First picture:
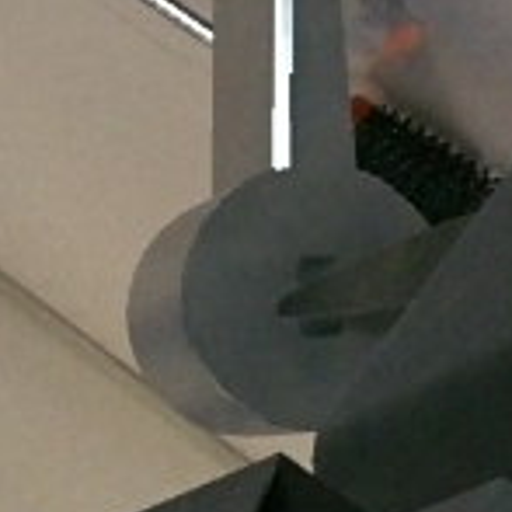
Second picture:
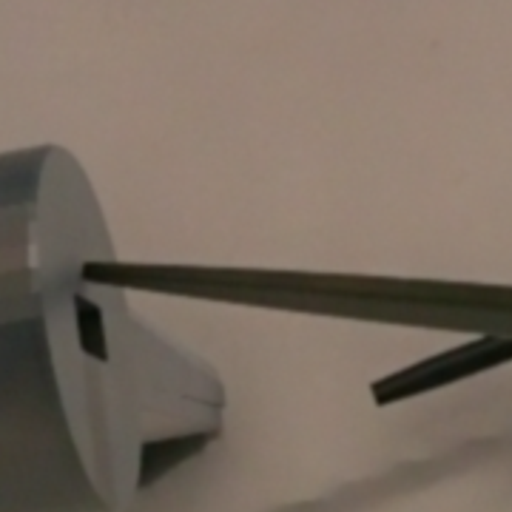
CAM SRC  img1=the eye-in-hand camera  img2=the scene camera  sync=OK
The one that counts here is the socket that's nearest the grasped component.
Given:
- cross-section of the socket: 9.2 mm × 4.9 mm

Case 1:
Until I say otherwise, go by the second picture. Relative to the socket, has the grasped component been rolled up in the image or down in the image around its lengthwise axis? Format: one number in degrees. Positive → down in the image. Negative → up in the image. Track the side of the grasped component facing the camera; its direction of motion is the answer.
-13

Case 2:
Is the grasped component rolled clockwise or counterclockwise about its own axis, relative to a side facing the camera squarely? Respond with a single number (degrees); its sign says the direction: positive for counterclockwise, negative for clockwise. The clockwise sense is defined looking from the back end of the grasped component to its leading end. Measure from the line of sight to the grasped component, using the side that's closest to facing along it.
-20

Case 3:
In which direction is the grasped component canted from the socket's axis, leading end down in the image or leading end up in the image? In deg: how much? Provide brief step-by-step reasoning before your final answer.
Leading end at [83, 271]
20 mm back along its center line: [328, 294]
If it were straight, that would be at [324, 228]
The difference has a component of 66.2 px down in the image
At about 12.47 px/mm, that's 66.2 / 12.47 = 5.3 mm
Its back end leans asin(5.3 / 20) = 15° that way, so its leading end points up in the image
Answer: Up, 15°

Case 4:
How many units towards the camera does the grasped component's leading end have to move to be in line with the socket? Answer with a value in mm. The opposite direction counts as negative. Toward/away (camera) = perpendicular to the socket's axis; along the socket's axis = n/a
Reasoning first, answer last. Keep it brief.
The second picture: leading end at [83, 271], socket at [90, 328]
The first picture: leading end at [281, 309], socket at [319, 296]
Let g be the gap along the axis, d the offset away from the second picture's camera, and s the offset downward in the second picture
s ≈ -4.6 mm
In the second picture it looks 0.2 mm out along the axis: 0.97 g + 0.22 d = 0.2
In the first picture it looks 0.3 mm across the axis (down is positive): -1.0 d + 0.07 s = 0.3
Solving: g = 0.3 mm, d = -0.6 mm
Answer: -0.6
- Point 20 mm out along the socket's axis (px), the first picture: [365, 283]
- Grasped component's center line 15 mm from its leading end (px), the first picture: [347, 289]
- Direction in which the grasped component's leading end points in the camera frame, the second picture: [-0.99, -0.09, 0.08]
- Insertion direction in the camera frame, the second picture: [-0.98, 0.18, 0.10]
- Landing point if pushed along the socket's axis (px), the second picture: [79, 272]
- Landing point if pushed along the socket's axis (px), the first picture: [280, 309]
